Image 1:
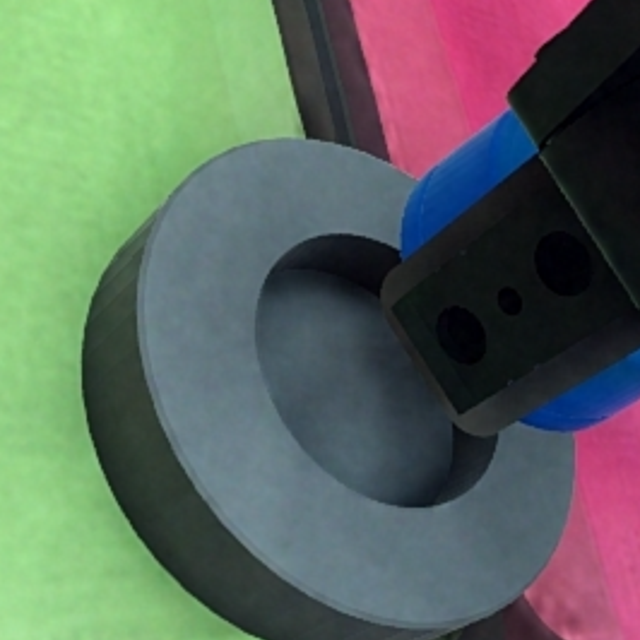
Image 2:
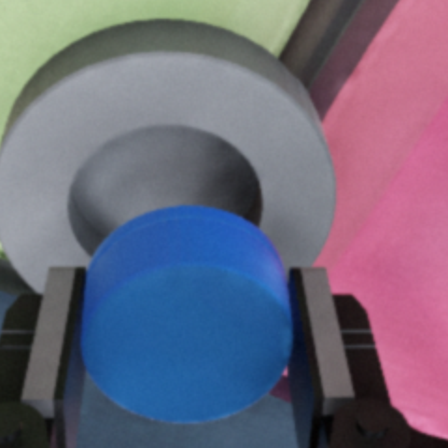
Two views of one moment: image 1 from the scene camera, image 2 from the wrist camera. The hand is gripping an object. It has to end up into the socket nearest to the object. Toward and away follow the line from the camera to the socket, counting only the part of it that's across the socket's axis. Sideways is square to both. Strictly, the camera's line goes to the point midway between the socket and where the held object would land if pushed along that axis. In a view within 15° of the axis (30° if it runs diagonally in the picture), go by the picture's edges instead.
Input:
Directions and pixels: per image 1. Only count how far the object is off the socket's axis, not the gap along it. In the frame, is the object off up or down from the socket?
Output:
down
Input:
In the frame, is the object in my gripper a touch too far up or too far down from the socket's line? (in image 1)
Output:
down
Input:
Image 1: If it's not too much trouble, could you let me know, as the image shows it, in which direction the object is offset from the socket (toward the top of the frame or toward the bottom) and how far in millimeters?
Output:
Toward the bottom of the frame, 2 mm
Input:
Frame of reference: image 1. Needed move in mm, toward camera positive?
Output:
4 mm
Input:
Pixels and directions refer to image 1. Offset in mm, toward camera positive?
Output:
-4 mm
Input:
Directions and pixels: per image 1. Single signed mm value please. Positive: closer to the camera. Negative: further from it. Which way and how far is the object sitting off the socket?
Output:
-4
